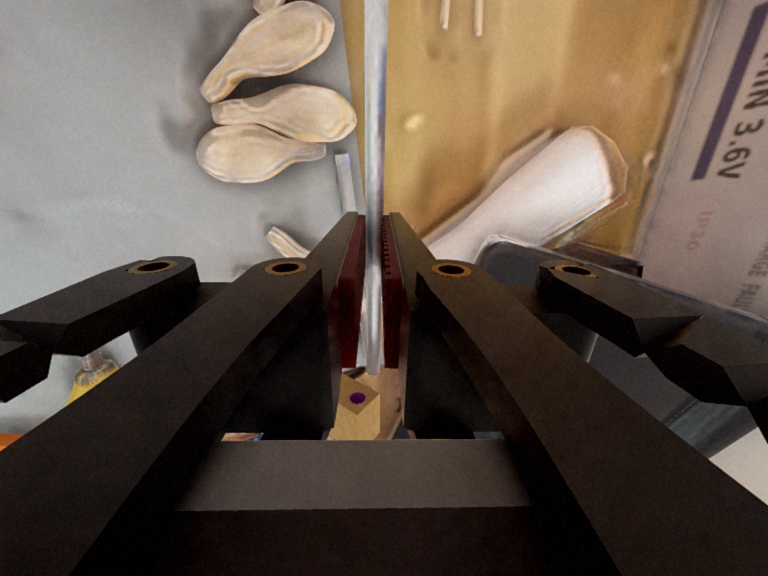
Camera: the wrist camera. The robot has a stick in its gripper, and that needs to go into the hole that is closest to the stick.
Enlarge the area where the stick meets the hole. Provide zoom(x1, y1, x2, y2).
zoom(300, 300, 420, 420)
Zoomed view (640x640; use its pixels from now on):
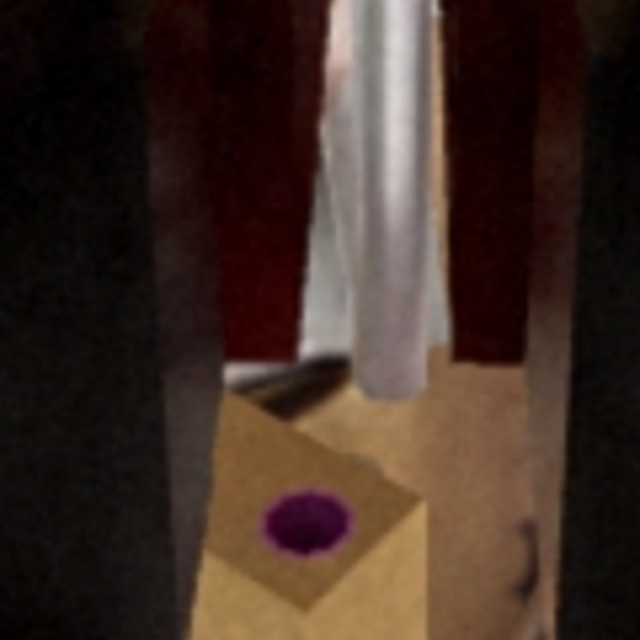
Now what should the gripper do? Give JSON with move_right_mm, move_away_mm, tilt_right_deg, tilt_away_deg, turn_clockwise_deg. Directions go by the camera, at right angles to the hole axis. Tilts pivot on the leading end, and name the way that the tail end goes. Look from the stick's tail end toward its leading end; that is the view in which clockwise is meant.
{"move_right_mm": -8.3, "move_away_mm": 0.3, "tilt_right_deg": -1, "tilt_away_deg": 3, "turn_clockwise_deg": 0}
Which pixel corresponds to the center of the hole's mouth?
[307, 522]
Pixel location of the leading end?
[390, 378]
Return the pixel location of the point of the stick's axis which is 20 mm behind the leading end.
[391, 207]
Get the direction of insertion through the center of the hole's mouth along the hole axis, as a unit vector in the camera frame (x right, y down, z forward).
[-0.01, 0.91, 0.41]
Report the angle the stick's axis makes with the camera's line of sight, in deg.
47
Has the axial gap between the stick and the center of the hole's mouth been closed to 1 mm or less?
no
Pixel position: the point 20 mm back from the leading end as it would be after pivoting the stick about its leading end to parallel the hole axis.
[388, 199]
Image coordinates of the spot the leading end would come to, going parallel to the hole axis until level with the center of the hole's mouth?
[391, 520]
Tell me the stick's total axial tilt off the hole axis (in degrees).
3
